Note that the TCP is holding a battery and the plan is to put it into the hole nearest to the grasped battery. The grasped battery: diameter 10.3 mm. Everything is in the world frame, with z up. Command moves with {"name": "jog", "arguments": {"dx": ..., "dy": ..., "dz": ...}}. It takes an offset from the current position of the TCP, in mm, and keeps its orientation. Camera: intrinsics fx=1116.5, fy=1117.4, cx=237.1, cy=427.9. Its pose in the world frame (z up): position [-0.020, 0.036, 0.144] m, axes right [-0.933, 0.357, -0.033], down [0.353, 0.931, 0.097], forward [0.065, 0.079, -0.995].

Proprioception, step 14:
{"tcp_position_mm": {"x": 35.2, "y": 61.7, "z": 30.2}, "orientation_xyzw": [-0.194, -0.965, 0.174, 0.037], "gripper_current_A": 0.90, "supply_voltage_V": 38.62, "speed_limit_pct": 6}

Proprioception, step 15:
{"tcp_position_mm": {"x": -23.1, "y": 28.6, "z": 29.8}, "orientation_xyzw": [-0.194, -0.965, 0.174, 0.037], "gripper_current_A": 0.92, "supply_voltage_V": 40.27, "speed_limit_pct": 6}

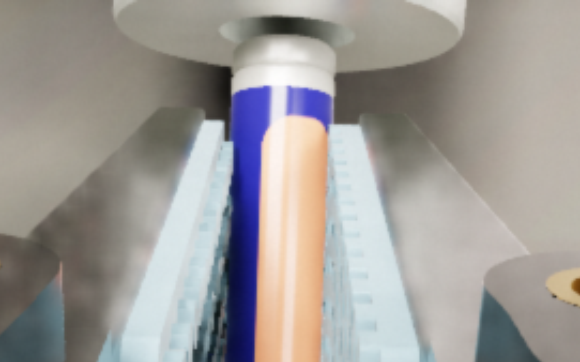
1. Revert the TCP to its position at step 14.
{"name": "jog", "arguments": {"dx": 58.3, "dy": 33.1, "dz": 0.4}}
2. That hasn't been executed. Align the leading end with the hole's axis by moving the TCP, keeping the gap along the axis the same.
{"name": "jog", "arguments": {"dx": -0.2, "dy": 0.1, "dz": 0.0}}
